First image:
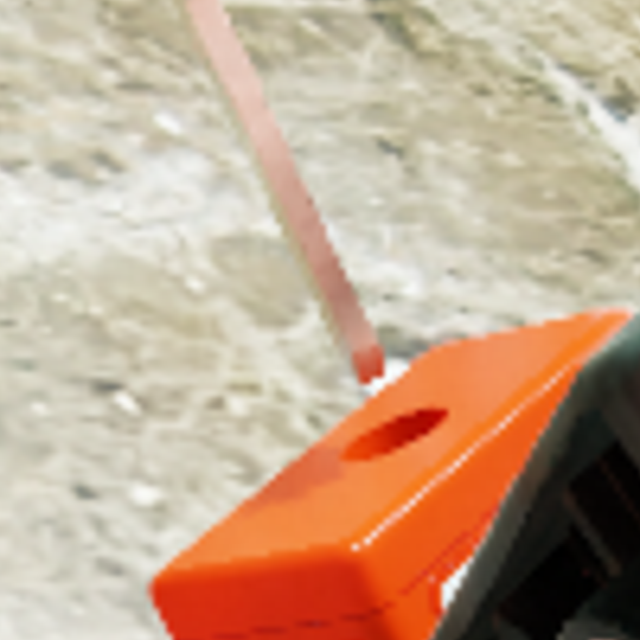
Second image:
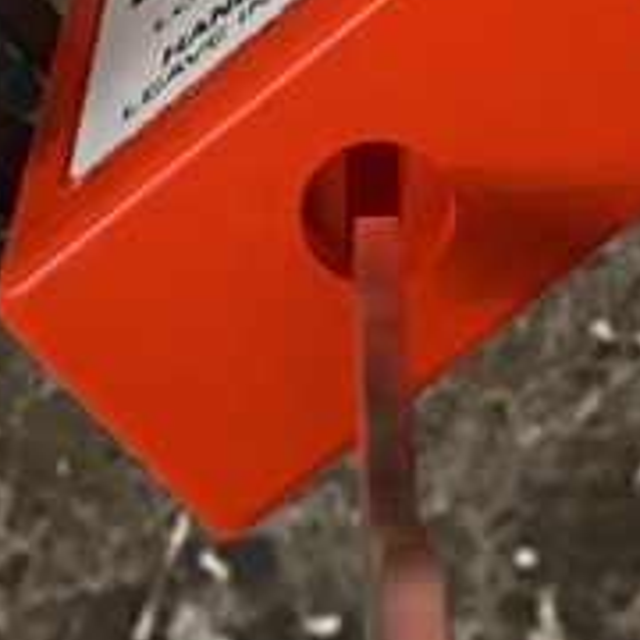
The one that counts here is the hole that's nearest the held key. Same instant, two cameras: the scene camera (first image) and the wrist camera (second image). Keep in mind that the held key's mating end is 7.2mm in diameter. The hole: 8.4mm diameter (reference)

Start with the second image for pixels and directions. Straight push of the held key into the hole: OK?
Not yet. Swing the held key's tail end 2° toward the viewer, pivoting on its leading end. Then slide it straight in.
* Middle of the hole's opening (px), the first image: [394, 434]
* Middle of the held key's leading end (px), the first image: [372, 378]
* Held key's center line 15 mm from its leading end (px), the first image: [281, 183]
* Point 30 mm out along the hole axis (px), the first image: [214, 41]
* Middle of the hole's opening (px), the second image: [377, 213]
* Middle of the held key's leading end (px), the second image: [375, 250]
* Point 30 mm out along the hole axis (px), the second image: [395, 572]
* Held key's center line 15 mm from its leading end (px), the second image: [384, 429]
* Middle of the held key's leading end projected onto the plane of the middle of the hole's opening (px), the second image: [373, 208]
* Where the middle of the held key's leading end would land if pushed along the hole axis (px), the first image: [397, 434]
